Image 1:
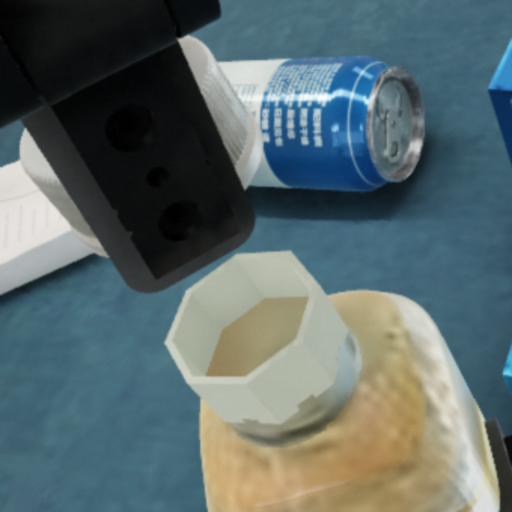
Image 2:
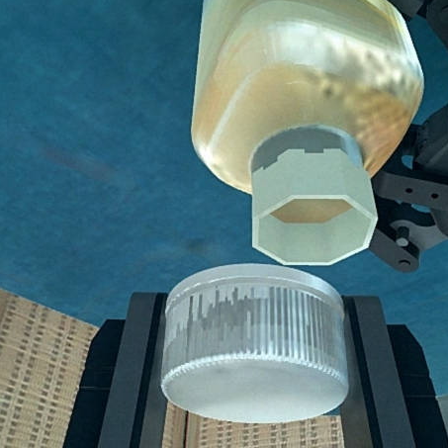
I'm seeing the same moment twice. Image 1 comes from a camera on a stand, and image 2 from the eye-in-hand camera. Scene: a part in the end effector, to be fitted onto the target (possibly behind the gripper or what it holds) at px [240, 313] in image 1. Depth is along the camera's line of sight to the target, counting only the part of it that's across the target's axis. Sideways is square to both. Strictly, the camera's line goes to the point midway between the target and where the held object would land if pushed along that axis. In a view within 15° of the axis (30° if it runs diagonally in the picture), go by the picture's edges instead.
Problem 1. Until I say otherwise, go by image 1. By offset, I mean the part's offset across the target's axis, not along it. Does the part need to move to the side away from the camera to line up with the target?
No
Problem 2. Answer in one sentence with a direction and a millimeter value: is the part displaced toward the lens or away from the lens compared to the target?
It is displaced 14.1 mm away from the lens.
